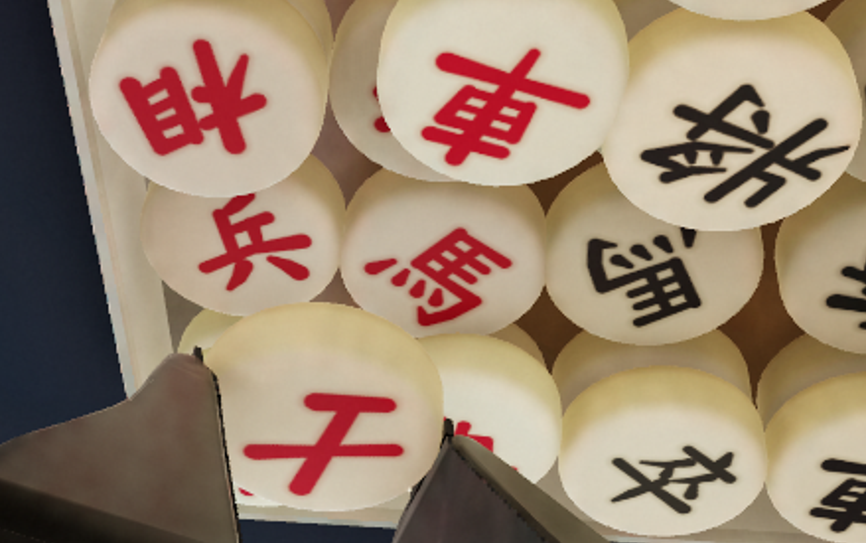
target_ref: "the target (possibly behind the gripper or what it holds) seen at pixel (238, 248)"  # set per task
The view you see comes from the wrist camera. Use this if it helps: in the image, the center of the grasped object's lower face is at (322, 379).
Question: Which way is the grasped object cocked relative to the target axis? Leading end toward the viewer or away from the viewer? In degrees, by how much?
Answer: toward, 2°

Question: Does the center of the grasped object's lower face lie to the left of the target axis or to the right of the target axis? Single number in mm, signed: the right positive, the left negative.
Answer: +13

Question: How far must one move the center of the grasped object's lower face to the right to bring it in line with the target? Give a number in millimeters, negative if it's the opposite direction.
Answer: -13

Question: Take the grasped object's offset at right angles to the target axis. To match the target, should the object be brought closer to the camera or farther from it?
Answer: Farther

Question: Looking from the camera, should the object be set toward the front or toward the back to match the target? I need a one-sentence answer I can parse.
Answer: It should be set toward the back.
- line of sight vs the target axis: 42°
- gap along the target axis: 28 mm
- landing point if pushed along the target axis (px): (346, 214)
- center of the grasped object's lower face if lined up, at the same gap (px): (202, 410)
